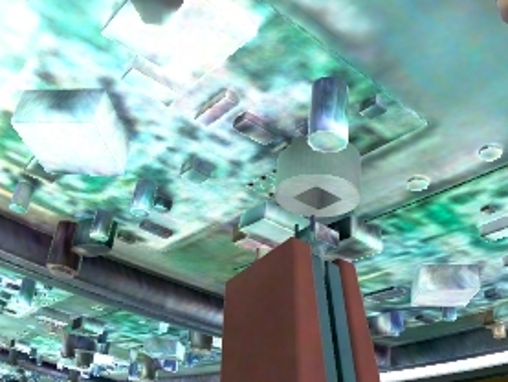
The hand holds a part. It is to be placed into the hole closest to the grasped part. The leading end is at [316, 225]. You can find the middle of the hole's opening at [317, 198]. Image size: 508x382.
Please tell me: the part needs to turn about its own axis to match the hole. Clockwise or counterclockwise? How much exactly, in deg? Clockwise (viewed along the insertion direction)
Clockwise, 1 degree
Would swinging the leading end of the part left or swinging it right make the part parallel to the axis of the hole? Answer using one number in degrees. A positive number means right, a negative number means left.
2
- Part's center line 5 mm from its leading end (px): [316, 248]
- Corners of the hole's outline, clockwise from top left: [291, 197], [316, 186], [343, 199], [318, 210]
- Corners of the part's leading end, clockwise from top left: [294, 225], [313, 214], [337, 226], [319, 236]
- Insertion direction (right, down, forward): [0.02, -0.84, 0.54]
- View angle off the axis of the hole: 62 degrees
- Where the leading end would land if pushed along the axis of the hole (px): [317, 198]
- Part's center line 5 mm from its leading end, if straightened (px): [315, 249]
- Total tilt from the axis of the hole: 5 degrees
